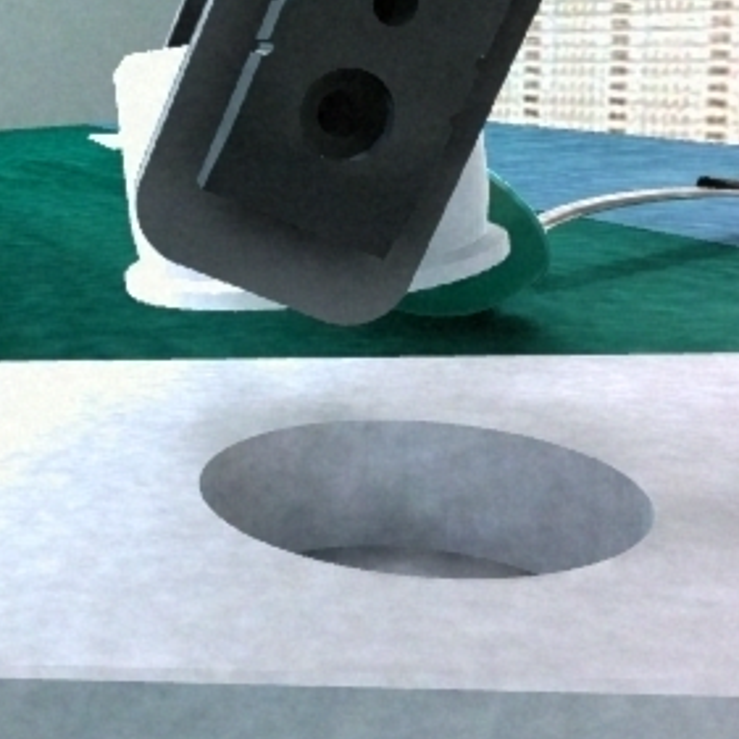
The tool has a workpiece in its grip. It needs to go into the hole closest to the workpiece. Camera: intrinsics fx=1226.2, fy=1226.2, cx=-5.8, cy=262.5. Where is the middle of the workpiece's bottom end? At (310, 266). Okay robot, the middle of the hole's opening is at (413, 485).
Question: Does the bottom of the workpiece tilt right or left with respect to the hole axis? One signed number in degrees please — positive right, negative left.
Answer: 6.1
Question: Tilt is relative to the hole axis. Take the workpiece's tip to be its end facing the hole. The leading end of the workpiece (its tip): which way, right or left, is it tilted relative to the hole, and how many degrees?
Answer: Right, 6.1°
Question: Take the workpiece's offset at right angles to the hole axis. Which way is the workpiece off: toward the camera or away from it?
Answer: Away from the camera, 13 mm.
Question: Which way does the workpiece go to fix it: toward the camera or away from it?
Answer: Toward the camera, 13 mm.
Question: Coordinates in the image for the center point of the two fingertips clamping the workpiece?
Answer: (250, 177)
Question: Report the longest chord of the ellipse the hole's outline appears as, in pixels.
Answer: 455
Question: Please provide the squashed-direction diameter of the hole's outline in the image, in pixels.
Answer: 156
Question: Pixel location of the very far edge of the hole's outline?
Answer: (406, 420)
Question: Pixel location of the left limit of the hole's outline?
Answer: (200, 474)
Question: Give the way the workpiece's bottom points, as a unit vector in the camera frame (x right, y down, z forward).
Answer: [0.15, 0.98, 0.15]
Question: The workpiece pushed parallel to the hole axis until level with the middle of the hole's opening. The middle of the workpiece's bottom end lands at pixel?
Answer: (310, 430)
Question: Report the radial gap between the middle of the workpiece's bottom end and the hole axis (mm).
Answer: 16
